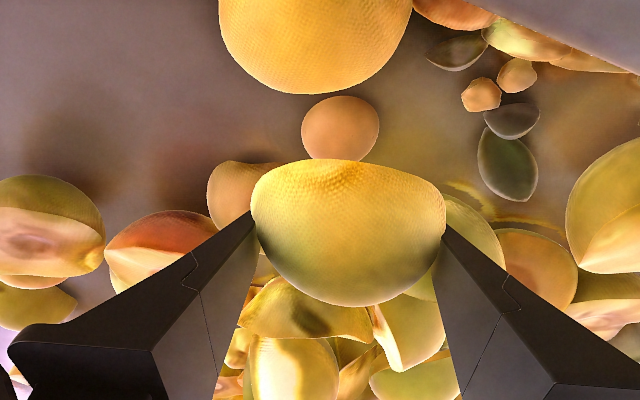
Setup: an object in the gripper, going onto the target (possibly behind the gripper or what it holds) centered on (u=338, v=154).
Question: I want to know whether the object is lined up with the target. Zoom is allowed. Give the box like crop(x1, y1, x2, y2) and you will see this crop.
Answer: crop(190, 100, 490, 400)
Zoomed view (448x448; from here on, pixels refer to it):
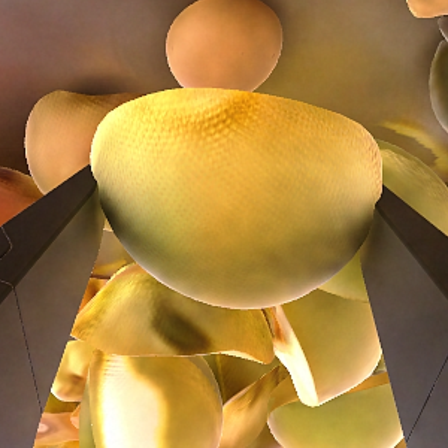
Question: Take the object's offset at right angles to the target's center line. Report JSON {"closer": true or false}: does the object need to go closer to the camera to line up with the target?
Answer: {"closer": false}
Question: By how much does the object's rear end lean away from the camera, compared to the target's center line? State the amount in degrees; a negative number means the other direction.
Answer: 4
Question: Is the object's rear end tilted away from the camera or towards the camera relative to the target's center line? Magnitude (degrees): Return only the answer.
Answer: away, 4 deg
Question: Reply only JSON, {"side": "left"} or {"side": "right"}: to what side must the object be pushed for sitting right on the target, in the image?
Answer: {"side": "left"}
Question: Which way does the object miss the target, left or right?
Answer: right
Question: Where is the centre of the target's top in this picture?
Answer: [222, 80]
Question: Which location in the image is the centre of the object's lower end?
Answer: [233, 165]
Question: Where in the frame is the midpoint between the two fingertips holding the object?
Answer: [235, 183]
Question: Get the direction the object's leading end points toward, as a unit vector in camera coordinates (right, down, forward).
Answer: [0.07, -0.83, 0.55]
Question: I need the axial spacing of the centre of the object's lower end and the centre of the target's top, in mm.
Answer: 28.4 mm
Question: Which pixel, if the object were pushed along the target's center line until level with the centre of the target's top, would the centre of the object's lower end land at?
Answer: [235, 74]
